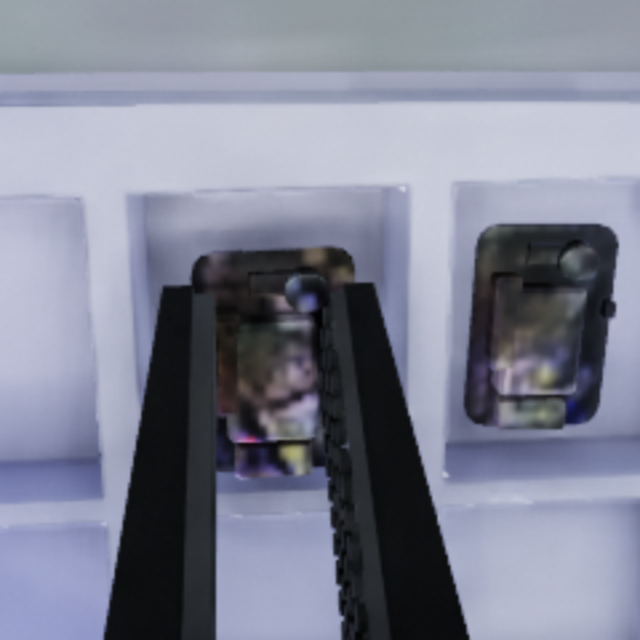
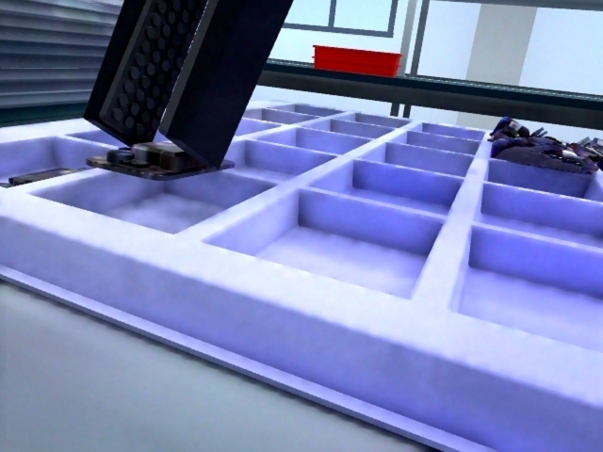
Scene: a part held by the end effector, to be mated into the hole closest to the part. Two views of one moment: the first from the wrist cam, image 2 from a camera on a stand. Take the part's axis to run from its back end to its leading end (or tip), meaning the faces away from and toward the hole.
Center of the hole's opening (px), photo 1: (272, 347)
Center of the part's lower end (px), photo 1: (275, 361)
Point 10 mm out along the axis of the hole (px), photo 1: (276, 367)
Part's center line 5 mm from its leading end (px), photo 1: (277, 375)
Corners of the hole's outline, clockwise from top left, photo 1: (125, 193), (411, 183), (404, 485), (144, 497)
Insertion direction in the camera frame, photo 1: [-0.04, -0.26, 0.97]
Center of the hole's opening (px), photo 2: (166, 187)
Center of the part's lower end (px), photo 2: (167, 165)
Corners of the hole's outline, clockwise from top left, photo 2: (24, 192), (162, 159), (279, 184), (173, 233)
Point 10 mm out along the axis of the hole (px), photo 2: (166, 154)
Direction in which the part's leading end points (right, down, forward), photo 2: [-0.13, 0.95, 0.28]
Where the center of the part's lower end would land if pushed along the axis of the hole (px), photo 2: (167, 187)
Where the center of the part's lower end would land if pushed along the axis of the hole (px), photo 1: (272, 348)
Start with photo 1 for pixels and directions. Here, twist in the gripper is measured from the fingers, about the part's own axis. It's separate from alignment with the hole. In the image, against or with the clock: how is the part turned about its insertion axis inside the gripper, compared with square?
against the clock
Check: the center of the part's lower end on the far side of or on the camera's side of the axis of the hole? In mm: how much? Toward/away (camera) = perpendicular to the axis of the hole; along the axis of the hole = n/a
0 mm
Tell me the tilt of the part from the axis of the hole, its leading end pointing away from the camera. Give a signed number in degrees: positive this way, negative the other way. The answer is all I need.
-4
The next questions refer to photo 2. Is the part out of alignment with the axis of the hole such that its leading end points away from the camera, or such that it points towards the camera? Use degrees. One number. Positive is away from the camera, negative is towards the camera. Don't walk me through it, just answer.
-3
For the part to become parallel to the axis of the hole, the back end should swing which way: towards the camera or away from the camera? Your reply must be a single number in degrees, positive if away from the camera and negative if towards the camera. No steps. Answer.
-3
